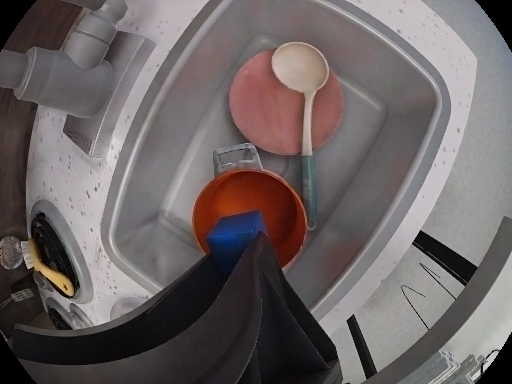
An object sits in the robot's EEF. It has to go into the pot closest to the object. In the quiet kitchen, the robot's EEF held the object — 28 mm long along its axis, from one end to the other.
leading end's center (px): [246, 231]
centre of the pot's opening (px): [247, 228]
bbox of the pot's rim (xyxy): [194, 171, 305, 276]
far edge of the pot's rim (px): [231, 272]
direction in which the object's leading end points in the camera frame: [0.15, -0.31, 0.94]
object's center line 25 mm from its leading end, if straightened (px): [239, 248]
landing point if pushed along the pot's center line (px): [247, 227]
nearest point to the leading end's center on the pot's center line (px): [246, 233]
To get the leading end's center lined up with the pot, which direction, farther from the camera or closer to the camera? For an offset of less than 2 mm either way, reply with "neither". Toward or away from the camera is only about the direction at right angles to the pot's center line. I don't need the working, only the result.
neither
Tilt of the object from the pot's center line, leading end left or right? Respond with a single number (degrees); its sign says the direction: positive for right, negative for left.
1
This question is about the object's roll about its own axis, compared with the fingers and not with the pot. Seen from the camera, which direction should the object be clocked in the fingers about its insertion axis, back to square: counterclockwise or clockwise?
counterclockwise
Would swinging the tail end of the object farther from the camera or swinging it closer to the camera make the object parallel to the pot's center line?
closer
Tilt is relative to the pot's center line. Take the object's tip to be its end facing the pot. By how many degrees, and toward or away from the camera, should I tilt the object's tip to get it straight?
8 degrees, away from the camera.
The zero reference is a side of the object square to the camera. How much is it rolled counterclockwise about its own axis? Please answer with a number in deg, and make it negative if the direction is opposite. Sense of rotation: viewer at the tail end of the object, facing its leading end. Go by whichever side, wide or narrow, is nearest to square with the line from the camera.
36
